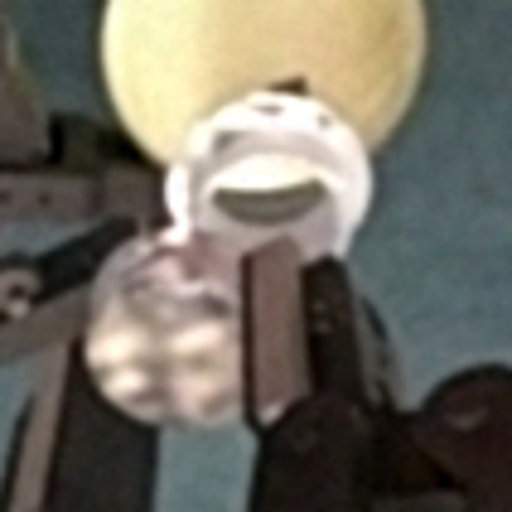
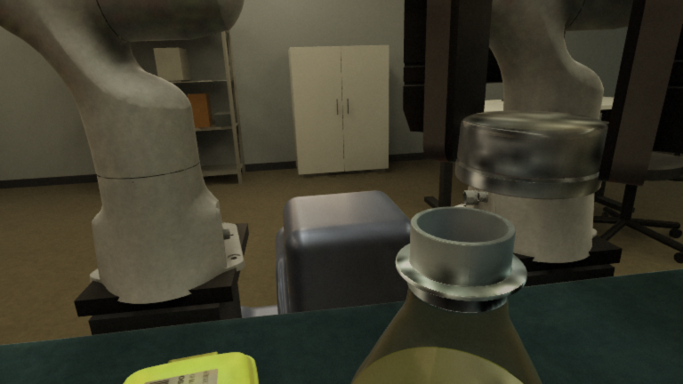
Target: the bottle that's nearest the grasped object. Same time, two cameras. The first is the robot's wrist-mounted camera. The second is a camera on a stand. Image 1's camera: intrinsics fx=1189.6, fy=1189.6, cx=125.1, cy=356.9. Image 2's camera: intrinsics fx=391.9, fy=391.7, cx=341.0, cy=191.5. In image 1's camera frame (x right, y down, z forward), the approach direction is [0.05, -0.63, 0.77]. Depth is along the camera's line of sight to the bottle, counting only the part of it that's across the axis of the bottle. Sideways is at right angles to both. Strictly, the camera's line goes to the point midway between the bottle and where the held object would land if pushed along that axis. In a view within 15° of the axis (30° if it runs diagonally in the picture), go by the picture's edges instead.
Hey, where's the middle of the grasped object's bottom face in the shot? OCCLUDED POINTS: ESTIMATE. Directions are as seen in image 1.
(187, 307)
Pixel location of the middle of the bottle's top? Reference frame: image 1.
(270, 227)
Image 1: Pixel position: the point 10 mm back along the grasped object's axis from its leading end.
(183, 349)
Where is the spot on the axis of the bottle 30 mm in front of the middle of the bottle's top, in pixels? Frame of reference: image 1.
(279, 350)
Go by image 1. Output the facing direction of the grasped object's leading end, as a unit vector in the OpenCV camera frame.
[0.09, -0.62, 0.78]
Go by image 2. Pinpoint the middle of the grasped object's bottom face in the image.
(523, 177)
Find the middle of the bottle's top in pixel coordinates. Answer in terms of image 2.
(461, 222)
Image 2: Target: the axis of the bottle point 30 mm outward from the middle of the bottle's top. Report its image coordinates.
(469, 98)
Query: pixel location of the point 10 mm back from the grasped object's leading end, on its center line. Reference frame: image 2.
(529, 130)
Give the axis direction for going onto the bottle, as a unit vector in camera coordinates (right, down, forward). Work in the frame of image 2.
[0.03, 0.96, 0.29]
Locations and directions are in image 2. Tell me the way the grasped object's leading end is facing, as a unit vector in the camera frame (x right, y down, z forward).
[0.03, 0.94, 0.33]
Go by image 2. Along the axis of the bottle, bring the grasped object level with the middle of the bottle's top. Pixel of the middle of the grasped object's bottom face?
(516, 237)
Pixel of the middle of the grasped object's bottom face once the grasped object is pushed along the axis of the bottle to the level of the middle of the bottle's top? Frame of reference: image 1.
(188, 254)
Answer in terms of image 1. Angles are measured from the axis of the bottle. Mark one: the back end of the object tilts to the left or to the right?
left
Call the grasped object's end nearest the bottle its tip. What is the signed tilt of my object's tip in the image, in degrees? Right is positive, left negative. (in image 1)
2.0°
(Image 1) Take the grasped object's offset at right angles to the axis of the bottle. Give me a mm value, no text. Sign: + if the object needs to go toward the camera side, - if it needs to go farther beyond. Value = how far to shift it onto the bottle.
4
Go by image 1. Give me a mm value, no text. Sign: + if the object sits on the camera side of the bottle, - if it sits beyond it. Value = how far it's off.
-4
